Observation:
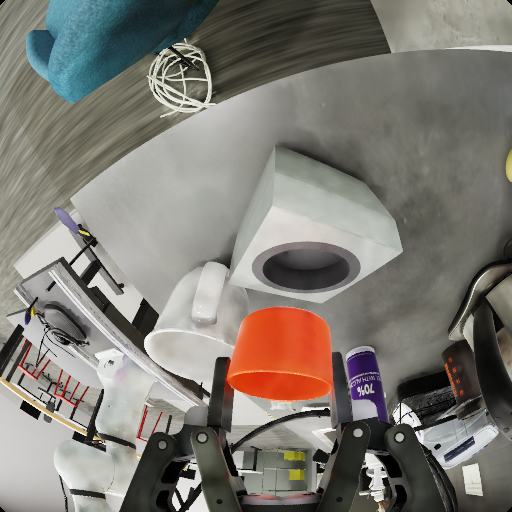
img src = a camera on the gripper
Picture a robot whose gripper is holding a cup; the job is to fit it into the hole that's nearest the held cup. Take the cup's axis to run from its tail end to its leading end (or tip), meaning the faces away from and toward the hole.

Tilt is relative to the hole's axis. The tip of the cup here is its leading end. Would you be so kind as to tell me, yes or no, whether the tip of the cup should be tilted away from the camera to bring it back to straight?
No
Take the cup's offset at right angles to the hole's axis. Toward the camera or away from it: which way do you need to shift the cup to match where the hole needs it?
Away
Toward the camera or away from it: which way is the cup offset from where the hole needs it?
Toward
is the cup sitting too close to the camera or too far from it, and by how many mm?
too close to the camera, 2.9 mm
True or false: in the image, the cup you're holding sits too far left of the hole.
True
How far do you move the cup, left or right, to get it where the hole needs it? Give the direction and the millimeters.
11.4 mm right
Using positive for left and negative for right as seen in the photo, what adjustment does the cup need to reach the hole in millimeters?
-11.4 mm
